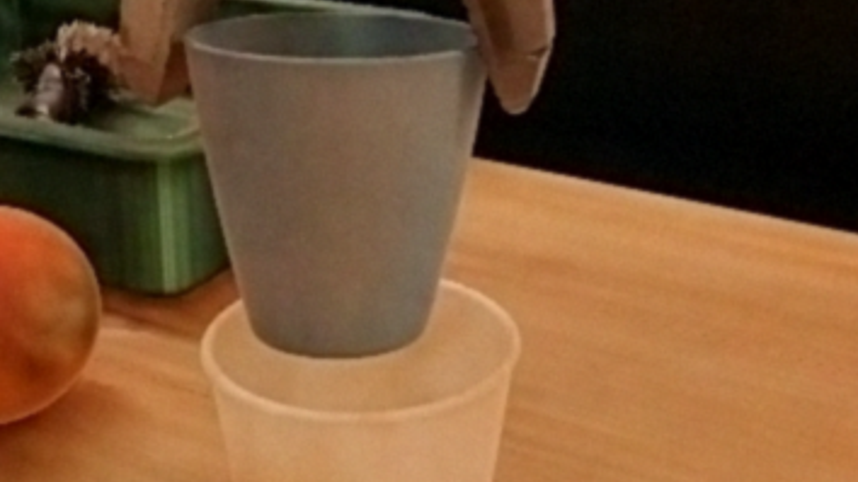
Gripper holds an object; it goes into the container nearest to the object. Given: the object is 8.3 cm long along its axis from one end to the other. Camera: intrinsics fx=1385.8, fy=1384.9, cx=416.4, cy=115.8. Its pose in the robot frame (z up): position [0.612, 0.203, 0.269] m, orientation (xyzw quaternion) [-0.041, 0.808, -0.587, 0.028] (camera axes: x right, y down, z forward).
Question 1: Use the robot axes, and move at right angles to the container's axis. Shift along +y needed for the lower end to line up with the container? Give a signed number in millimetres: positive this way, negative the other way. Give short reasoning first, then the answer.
Move right ≈ 6.2 mm, along [-0.99, -0.15, 0.00]
Move farther from the camera ≈ 5.0 mm, along [0.15, -0.99, 0.00]
y: 6.2 × -0.15 + 5.0 × -0.99 = -5.9 mm
Answer: -5.9
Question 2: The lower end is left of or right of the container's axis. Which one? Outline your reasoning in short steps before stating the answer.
Lower end at [339, 329], container at [361, 335]
Gap along the axis ≈ 4.6 mm
Pushed straight in, it lands at [339, 344]
Its miss has a component of 22.4 px left
Scale that way ≈ 3.59 px/mm
Offset = 22.4 / 3.59 = 6.2 mm
Answer: left
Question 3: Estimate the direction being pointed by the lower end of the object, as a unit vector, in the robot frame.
[0.00, 0.10, -1.00]
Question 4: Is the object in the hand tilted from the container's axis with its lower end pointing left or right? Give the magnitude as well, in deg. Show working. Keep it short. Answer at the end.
Lower end at [339, 329]
50 mm back along its center line: [339, 153]
If it were straight, that would be at [336, 158]
The difference has a component of 2.6 px right
At about 3.76 px/mm, that's 2.6 / 3.76 = 0.7 mm
Its upper end leans asin(0.7 / 50) = 1° that way, so its lower end points left
Answer: 1 degree left
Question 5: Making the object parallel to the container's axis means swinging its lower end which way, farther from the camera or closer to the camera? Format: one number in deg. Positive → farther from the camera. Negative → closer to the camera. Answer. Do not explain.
6
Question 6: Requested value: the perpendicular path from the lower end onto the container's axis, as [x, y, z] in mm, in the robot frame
[-5.4, -5.9, 0.0]
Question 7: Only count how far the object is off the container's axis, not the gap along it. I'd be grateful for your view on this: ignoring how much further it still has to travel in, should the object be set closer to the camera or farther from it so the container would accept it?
farther
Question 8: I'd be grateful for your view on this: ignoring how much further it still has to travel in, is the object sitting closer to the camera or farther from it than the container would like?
closer
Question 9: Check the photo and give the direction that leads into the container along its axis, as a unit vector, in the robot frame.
[0.00, 0.00, -1.00]
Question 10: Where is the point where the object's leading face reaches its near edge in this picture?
[339, 363]
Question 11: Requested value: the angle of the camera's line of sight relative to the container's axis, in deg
63
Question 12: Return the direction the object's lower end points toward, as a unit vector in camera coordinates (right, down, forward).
[-0.01, 0.98, 0.21]
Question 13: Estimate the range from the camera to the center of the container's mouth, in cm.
39.4 cm
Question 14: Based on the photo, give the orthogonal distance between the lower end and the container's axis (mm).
8.0
